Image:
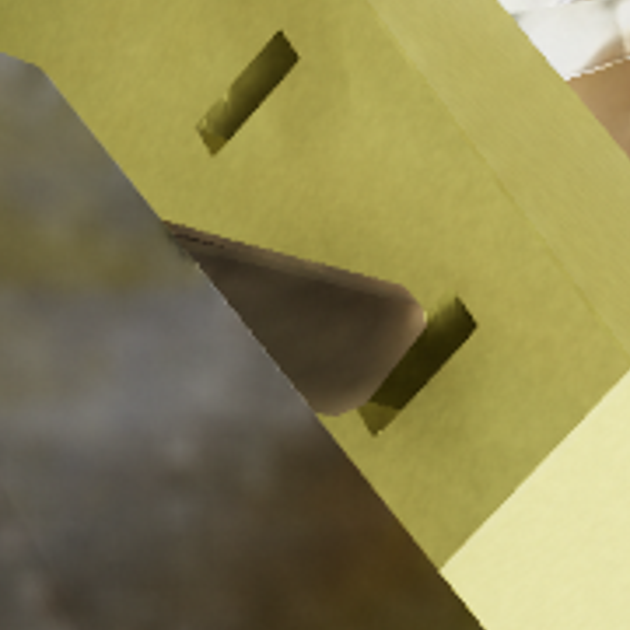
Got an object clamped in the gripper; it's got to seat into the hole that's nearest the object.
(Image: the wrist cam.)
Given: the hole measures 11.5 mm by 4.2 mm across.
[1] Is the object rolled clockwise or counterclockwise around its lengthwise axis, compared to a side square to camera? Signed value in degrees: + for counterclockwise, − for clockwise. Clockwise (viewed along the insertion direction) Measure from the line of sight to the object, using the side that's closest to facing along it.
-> -33.9
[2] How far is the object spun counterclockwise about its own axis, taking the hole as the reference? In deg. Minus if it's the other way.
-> 5.1
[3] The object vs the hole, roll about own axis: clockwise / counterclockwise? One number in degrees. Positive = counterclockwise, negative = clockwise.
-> 5.1
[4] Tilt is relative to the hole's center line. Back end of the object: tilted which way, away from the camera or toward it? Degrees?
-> Toward the camera, 7.2°
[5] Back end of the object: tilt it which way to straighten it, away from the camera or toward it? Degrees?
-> Away from the camera, 7.2°
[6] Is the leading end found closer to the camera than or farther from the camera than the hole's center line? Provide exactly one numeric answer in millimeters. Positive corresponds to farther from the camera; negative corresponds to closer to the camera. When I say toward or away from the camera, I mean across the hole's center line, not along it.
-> -1
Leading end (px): [387, 354]
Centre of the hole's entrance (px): [412, 362]
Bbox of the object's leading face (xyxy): [339, 294, 436, 415]
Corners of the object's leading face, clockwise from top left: [416, 294], [436, 315], [357, 415], [339, 392]
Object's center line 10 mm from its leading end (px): [305, 340]
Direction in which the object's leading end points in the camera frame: [0.52, 0.31, 0.80]
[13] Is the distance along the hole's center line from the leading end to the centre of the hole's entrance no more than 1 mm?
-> No
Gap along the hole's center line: 4 mm
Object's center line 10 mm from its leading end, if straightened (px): [294, 325]
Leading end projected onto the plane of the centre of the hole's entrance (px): [418, 364]
